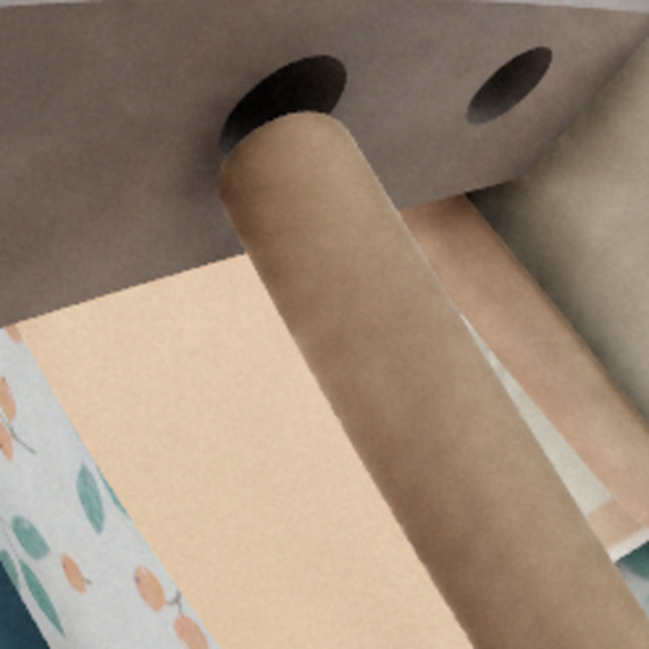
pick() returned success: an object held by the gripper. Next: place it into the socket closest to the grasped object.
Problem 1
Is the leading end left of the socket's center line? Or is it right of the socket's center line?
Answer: Left
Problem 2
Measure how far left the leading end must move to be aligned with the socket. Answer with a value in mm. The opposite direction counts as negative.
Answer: -3.2
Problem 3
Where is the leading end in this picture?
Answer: (269, 139)
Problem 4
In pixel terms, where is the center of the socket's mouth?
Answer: (283, 112)
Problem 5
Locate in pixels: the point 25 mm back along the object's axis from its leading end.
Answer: (372, 322)
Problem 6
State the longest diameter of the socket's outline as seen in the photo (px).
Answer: 152
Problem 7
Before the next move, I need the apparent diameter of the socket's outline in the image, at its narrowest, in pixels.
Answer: 72
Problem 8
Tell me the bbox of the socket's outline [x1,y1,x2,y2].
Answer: [218, 55, 346, 165]
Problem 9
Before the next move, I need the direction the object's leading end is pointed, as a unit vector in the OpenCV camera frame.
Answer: [-0.52, -0.83, 0.21]
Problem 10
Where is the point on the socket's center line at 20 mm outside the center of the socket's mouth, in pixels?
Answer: (384, 241)
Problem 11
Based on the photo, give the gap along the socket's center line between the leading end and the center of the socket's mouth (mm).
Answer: 1.7
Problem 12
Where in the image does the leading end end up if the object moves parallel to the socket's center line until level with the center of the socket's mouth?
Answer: (261, 129)
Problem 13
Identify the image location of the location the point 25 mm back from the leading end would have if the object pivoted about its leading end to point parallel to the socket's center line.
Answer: (397, 307)
